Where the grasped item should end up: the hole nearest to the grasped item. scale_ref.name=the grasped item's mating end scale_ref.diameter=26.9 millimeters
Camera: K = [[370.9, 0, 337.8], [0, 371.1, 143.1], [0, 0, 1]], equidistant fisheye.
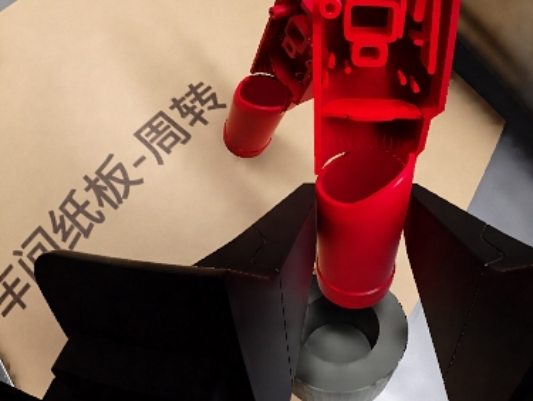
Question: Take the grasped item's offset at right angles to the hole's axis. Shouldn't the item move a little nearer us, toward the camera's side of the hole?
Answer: Yes

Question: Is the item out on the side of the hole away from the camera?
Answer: Yes

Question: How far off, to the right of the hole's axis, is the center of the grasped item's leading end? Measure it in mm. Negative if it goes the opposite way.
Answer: 3.5

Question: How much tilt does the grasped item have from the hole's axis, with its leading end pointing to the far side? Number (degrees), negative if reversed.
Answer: -4.2

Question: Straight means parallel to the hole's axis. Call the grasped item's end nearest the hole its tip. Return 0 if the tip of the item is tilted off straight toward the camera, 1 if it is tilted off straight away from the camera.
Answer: 0

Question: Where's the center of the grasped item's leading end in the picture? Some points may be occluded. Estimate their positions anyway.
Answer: (354, 278)

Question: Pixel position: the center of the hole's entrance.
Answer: (339, 327)

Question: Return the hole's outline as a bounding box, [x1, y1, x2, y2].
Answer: [299, 293, 379, 363]

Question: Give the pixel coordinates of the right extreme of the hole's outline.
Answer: (379, 330)

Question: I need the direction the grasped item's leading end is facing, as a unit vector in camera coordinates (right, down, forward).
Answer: [-0.02, 0.83, 0.56]

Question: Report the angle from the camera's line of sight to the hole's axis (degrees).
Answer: 23.2

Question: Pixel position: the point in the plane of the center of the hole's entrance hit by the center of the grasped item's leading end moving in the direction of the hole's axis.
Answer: (352, 296)
